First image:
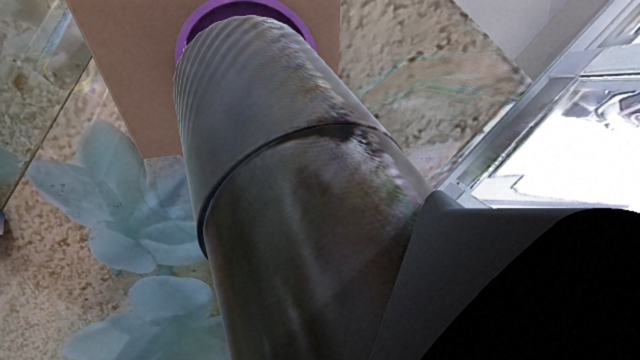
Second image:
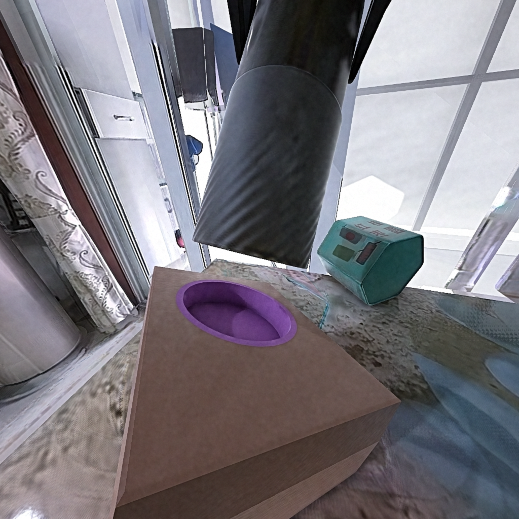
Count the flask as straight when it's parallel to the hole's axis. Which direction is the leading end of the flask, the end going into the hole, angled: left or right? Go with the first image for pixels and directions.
left
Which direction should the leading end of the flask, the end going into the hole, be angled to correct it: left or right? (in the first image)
right
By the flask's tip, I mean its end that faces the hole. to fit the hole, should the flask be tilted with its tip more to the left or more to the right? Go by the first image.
right
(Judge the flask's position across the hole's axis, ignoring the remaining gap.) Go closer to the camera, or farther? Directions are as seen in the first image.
Farther.
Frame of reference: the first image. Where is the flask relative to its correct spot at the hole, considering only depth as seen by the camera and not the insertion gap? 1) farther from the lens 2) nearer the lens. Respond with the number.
2
